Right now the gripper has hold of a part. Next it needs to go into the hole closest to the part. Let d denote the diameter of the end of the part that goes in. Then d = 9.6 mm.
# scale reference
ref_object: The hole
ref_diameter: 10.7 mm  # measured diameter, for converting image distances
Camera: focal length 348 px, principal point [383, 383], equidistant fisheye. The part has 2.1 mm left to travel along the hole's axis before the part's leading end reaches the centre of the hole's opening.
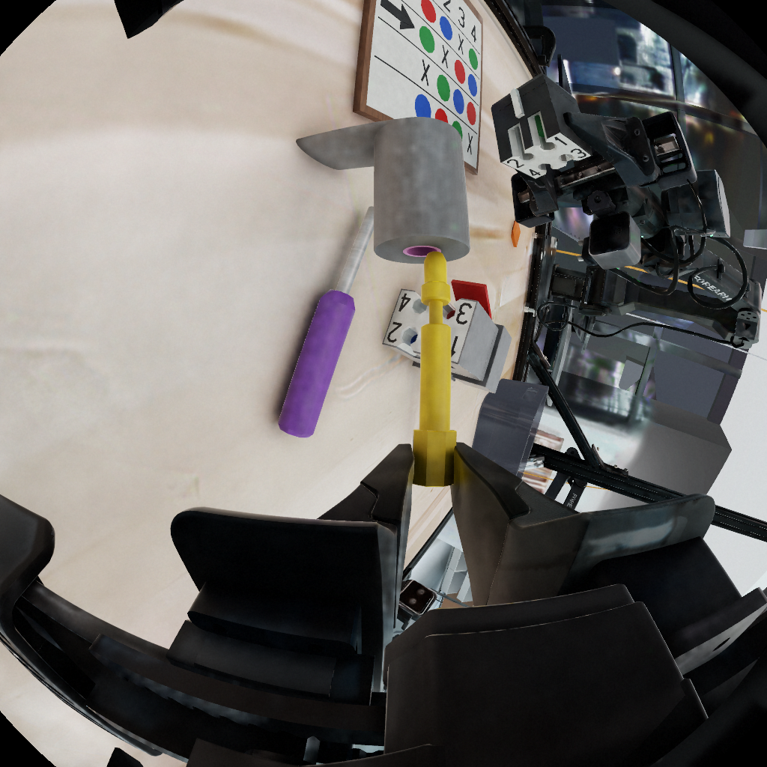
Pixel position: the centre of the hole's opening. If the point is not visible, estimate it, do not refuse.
[422, 251]

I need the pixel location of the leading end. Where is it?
[435, 254]

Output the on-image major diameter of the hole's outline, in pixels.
31

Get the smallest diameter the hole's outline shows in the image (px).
9

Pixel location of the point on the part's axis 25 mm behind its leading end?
[435, 325]

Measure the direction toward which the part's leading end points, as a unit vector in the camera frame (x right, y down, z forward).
[0.03, -1.00, 0.08]

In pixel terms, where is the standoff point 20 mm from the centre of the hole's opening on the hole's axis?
[423, 307]

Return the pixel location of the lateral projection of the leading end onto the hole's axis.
[422, 257]

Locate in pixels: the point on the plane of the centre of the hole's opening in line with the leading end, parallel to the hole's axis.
[434, 248]

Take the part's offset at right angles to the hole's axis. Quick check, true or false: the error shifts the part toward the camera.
True

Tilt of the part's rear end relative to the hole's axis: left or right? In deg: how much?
1° left

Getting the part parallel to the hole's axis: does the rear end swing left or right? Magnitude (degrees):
1° right

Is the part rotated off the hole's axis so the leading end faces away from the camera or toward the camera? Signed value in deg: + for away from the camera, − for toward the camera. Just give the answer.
9

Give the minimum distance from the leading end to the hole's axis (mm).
5.6
